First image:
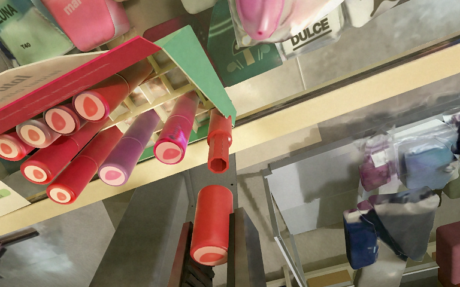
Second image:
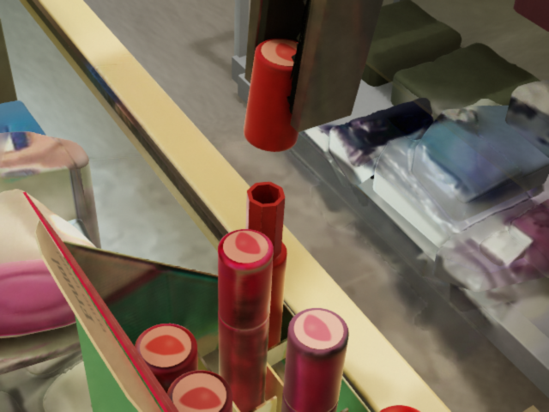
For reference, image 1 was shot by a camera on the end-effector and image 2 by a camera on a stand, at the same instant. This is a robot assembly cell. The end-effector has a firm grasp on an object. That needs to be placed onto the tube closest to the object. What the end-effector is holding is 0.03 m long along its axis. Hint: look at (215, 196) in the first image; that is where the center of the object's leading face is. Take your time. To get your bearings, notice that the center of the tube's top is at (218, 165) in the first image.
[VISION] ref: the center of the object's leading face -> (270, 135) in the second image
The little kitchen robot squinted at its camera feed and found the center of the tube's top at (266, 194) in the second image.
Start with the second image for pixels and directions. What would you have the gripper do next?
Swing the object's back end 6° left, pivoting on its leading end. Then slide it straight on.
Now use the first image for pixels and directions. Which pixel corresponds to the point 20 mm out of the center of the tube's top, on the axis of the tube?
(216, 188)
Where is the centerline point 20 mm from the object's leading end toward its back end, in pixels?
(212, 232)
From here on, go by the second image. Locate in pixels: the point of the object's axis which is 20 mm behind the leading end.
(279, 82)
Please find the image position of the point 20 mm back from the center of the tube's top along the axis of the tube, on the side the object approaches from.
(268, 146)
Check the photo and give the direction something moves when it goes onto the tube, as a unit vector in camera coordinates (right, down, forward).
[-0.04, 0.73, 0.68]
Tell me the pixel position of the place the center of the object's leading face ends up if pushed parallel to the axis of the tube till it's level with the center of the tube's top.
(267, 194)
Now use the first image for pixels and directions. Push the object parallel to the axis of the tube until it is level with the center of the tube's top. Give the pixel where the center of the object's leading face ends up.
(217, 165)
